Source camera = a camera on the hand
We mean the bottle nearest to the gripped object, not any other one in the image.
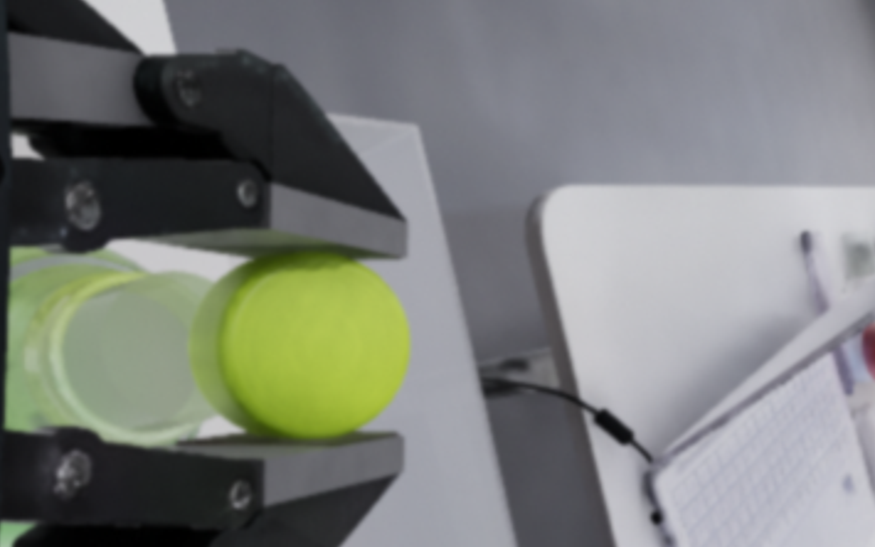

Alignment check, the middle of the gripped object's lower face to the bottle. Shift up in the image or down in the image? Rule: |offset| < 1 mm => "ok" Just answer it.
Up
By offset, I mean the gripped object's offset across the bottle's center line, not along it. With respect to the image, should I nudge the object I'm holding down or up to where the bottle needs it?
up
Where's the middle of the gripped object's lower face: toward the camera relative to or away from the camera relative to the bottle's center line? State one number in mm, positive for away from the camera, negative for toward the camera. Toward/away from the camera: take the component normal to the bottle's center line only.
4.7
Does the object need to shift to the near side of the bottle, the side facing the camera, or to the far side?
near
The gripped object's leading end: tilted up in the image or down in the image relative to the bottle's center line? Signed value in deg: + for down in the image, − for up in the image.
-5
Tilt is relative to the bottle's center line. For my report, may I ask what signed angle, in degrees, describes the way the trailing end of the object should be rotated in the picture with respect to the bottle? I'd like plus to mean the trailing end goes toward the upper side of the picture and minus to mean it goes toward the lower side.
+5°
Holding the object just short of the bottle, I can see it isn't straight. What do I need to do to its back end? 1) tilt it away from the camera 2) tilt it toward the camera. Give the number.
1
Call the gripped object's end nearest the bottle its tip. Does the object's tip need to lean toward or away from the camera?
It needs to lean toward the camera.
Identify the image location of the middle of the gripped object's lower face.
[291, 345]
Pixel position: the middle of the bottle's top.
[184, 346]
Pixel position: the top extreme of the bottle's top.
[159, 271]
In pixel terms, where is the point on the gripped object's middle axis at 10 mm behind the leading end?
[318, 345]
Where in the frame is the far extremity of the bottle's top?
[254, 329]
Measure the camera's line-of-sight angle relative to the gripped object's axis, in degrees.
22
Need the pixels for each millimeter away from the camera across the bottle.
5.9
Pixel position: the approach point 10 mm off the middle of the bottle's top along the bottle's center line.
[222, 336]
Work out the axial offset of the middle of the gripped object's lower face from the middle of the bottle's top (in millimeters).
19.0
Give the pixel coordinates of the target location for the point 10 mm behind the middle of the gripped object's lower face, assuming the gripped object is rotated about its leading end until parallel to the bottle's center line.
[333, 335]
